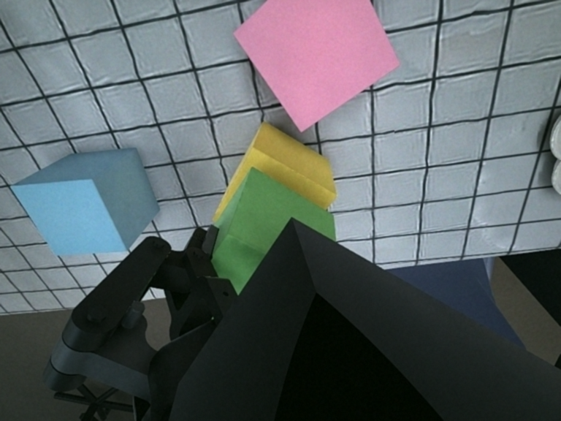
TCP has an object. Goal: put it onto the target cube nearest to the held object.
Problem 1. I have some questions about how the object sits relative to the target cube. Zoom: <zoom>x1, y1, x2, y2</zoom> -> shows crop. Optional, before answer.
<zoom>190, 110, 390, 310</zoom>
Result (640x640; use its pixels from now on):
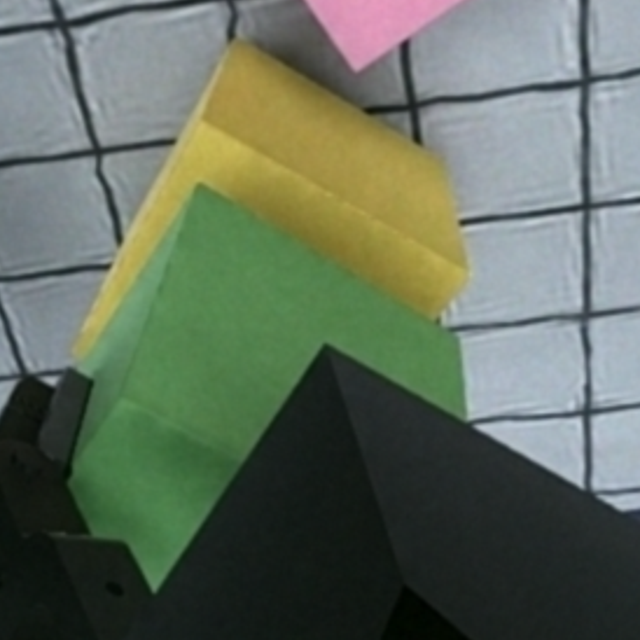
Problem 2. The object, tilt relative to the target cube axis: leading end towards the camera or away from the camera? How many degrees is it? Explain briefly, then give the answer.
If it were straight, the object would be seen about 34° from end-on
It's seen about 38° from end-on
Its back end leans 38 - 34 = 4° away from the camera, so its leading end points towards the camera
Answer: 4 degrees towards
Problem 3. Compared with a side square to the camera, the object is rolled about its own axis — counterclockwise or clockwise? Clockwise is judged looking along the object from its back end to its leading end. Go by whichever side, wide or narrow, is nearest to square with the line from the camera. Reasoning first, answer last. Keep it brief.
Across its leading end, its midline runs from x=125, y=292 to x=371, y=427
Square to the camera, that would run from x=111, y=334 to x=394, y=389
So it's rolled about 22° clockwise
Answer: clockwise
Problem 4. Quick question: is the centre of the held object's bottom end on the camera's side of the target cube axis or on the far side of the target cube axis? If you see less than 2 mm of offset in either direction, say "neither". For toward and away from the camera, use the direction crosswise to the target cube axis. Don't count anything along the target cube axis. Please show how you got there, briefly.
Leading end at x=253, y=362, target cube at x=263, y=317
Gap along the axis ≈ 4.2 mm
Pushed straight on, it lands at x=255, y=352
Its miss has a component of 35.7 px away from the camera
Scale that way ≈ 3.51 px/mm
Offset = 35.7 / 3.51 = 10.2 mm
Answer: far side
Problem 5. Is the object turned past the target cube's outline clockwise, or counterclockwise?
clockwise
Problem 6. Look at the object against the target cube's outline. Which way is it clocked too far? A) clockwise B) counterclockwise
A
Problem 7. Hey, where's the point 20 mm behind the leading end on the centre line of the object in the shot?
x=242, y=417
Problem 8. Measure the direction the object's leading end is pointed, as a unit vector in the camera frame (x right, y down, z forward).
[0.09, -0.58, 0.81]
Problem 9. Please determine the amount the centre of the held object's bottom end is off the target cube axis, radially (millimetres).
10.2
